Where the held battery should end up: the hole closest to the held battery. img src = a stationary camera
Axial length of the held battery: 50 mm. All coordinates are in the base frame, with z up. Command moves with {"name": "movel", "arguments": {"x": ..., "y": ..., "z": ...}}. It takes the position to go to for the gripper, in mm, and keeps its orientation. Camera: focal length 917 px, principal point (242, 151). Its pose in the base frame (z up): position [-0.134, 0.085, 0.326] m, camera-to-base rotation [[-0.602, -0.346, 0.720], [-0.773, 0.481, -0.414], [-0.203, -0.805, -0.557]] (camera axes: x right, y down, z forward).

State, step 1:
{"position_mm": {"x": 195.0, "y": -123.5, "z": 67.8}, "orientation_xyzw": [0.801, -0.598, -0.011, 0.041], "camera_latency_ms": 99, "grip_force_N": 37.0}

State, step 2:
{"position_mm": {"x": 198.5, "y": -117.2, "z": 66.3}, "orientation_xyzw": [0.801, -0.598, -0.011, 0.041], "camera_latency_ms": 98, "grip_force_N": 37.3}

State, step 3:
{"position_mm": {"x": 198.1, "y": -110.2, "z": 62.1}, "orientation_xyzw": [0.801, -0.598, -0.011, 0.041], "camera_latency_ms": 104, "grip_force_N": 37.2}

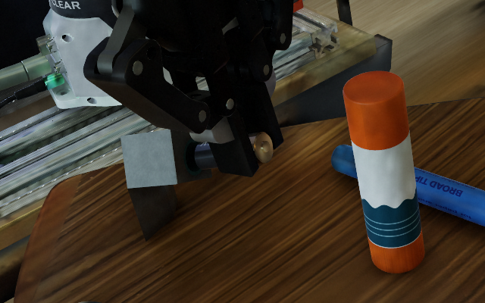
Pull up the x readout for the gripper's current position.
198.1
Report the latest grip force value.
37.2 N
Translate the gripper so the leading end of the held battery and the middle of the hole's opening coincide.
{"name": "movel", "arguments": {"x": 203.9, "y": -108.1, "z": 60.2}}
